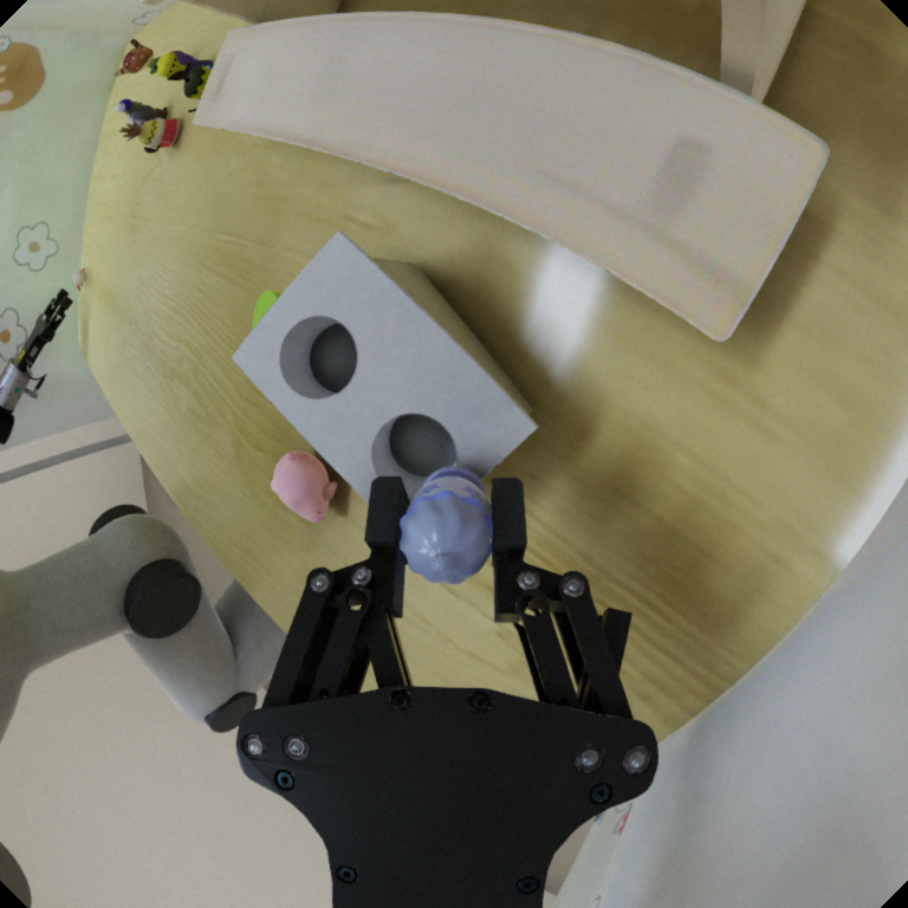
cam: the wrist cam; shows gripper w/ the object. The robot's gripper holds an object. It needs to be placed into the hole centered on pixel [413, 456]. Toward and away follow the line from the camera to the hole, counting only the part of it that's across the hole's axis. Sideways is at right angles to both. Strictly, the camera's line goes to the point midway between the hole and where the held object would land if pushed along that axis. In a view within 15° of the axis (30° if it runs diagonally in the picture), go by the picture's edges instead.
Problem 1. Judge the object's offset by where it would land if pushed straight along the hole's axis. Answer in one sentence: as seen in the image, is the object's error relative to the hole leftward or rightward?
Its error is rightward.
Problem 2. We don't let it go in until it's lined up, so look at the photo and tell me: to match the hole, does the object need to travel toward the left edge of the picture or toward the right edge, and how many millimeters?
Toward the left edge, 16.4 mm
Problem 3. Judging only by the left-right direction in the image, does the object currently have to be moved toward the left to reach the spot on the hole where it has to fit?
Yes
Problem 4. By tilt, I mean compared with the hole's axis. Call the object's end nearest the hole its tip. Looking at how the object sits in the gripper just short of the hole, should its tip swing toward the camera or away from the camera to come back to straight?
Its tip should swing 3° away from the camera.
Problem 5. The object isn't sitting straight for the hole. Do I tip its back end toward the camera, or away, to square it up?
Toward
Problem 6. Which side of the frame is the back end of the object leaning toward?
Right
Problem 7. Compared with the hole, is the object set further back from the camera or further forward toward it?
Further back
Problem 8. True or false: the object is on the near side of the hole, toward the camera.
False
